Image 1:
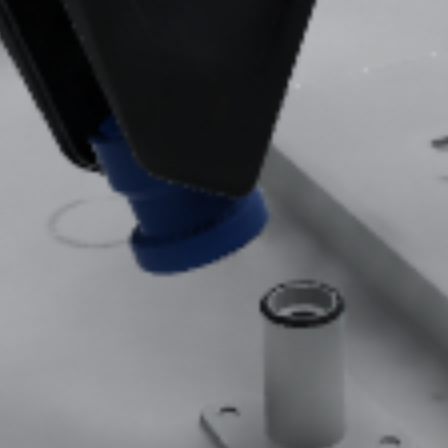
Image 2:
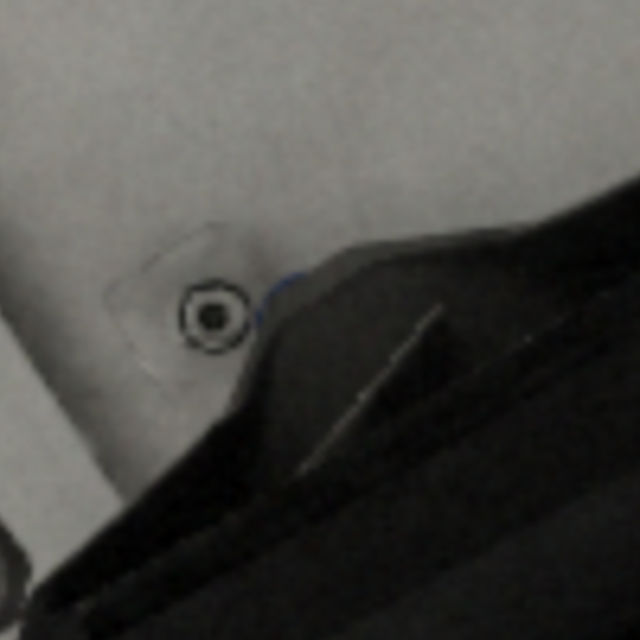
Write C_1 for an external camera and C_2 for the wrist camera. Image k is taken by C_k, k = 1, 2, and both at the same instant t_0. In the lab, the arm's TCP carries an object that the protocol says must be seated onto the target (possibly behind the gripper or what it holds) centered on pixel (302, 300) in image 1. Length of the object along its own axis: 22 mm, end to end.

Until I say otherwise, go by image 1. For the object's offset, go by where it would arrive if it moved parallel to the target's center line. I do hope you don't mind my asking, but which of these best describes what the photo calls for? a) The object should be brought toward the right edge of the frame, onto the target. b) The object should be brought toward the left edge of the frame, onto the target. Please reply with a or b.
a
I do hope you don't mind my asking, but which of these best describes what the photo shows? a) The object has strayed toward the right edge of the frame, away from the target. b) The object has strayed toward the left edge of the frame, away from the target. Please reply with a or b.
b
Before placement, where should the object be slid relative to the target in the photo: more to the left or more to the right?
It should be slid more to the right.
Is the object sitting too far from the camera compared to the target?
Yes
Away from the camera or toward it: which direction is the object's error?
Away from the camera.
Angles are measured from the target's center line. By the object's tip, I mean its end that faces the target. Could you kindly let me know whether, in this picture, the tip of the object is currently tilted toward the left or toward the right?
The tip is tilted toward the right.
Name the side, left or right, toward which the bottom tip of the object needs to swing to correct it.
left
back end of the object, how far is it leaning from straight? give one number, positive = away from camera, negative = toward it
+8.4°
